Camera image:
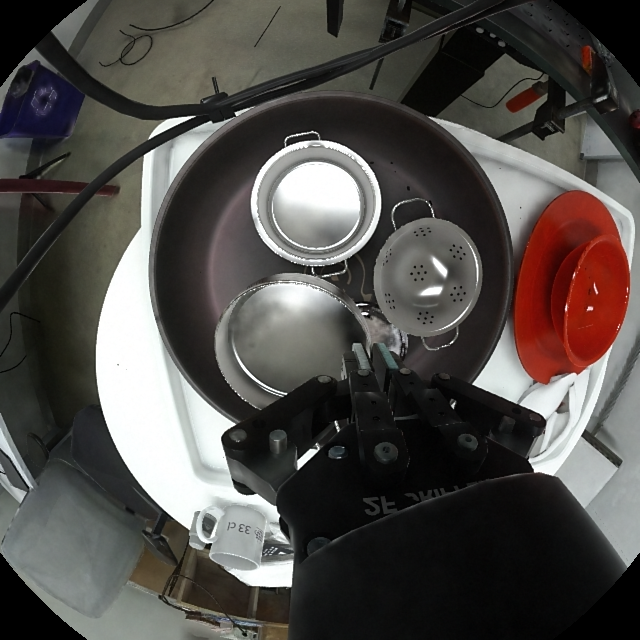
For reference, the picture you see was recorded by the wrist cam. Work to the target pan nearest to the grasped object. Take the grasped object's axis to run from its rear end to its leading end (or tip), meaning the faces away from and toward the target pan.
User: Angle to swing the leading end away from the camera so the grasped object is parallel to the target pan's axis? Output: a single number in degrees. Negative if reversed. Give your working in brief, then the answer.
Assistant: Leading end at (295, 343)
30 mm back along its center line: (287, 369)
If it were straight, that would be at (290, 365)
The difference has a component of 4.3 px away from the camera
At about 1.56 px/mm, that's 4.3 / 1.56 = 2.8 mm
Its rear end leans asin(2.8 / 30) = 5° that way, so its leading end points toward the camera
So: 5
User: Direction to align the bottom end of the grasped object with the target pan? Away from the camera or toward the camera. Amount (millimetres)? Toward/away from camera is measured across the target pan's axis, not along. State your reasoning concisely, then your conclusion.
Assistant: Leading end at (295, 343), target pan at (338, 292)
Gap along the axis ≈ 28.0 mm
Pushed straight in, it lands at (298, 329)
Its miss has a component of 37.1 px away from the camera
Scale that way ≈ 1.3 px/mm
Offset = 37.1 / 1.3 = 28.5 mm
So: 28.5 mm toward
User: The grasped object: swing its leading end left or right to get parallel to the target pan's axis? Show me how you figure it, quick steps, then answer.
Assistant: Leading end at (295, 343)
30 mm back along its center line: (287, 369)
If it were straight, that would be at (290, 365)
The difference has a component of 3.6 px left
At about 1.76 px/mm, that's 3.6 / 1.76 = 2.0 mm
Its rear end leans asin(2.0 / 30) = 4° that way, so its leading end points right
So: Left
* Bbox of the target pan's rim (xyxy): [155, 96, 509, 445]
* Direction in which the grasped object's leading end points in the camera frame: [0.07, -0.40, 0.91]
